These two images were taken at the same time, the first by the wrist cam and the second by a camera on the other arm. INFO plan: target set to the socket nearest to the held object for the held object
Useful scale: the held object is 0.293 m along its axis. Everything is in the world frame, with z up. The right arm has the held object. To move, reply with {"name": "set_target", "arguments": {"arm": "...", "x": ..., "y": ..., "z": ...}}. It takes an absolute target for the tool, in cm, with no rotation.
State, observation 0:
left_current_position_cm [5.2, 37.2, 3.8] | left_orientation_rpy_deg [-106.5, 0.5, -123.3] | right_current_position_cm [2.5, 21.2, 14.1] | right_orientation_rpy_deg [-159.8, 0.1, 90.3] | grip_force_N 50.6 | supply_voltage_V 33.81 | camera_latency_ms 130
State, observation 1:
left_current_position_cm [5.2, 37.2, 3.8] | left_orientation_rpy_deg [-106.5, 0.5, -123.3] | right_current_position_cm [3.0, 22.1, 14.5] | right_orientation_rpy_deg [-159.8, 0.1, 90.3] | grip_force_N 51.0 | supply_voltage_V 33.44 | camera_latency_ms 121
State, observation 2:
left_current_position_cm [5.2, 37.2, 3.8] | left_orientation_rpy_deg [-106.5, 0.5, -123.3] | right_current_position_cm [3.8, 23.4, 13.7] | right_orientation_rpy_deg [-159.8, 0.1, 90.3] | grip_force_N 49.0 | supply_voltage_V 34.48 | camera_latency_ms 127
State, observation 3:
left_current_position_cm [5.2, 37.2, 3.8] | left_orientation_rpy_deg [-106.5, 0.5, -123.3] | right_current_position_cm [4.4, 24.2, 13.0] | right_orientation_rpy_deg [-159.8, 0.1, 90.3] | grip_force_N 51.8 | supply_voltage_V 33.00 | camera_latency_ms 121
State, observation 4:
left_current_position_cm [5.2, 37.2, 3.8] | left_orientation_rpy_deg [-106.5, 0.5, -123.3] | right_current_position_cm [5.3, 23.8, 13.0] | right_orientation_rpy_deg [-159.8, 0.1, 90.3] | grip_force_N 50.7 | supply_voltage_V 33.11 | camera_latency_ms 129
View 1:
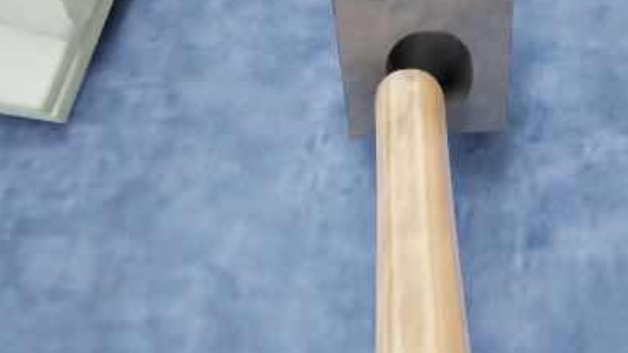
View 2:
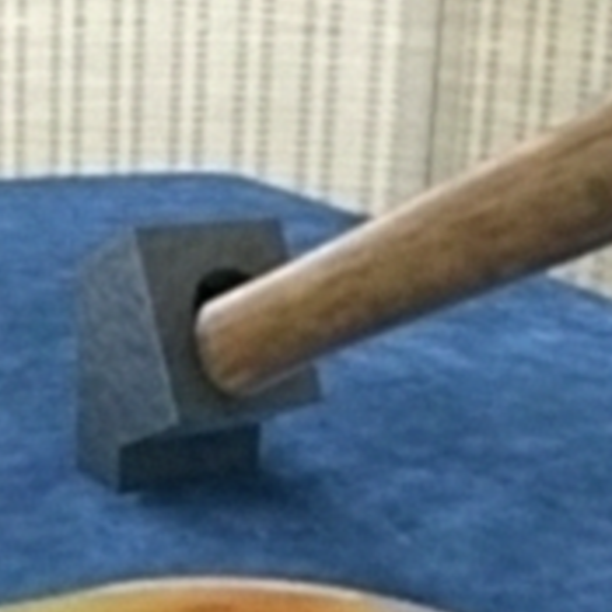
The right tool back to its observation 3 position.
{"name": "set_target", "arguments": {"arm": "right", "x": 4.4, "y": 24.2, "z": 13.0}}
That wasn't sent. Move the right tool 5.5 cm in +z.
{"name": "set_target", "arguments": {"arm": "right", "x": 5.3, "y": 23.8, "z": 18.5}}
